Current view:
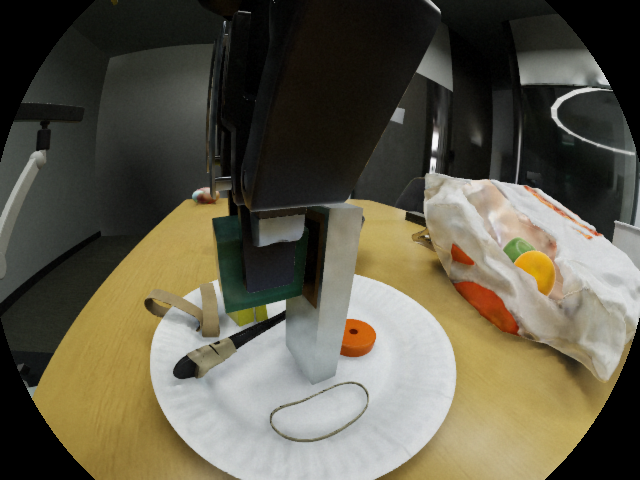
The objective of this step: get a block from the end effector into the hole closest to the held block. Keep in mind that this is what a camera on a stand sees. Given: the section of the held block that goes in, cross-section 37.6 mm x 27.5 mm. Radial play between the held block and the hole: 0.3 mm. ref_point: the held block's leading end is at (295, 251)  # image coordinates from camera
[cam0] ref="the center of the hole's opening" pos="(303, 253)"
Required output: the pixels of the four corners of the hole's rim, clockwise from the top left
(294, 210), (320, 223), (313, 299), (291, 274)
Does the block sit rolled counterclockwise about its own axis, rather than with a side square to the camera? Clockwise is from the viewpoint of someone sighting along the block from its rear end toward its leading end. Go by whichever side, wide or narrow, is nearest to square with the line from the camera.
No
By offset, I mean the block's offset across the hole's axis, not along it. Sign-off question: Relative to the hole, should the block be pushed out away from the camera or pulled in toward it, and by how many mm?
In toward the camera, 3.1 mm
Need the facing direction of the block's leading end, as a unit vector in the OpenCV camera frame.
[0.86, -0.13, 0.49]
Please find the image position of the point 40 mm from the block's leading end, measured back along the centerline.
(216, 264)
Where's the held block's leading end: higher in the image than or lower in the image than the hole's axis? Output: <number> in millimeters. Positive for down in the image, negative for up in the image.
-1.4
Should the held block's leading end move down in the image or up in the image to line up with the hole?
Down
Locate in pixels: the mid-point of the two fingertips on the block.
(259, 266)
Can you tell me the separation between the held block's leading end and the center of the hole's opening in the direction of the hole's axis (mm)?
3.1 mm
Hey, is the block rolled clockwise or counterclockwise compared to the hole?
Clockwise
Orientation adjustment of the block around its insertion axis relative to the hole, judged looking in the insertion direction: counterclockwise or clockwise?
counterclockwise
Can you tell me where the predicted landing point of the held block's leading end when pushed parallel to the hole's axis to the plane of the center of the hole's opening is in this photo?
(300, 250)
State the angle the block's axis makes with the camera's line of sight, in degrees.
67 degrees
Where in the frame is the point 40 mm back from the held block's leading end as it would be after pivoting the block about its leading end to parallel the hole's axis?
(216, 260)
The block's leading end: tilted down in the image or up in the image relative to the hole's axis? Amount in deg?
Up, 3 degrees
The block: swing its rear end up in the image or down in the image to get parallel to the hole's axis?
Up
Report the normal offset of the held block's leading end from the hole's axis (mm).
3.5 mm
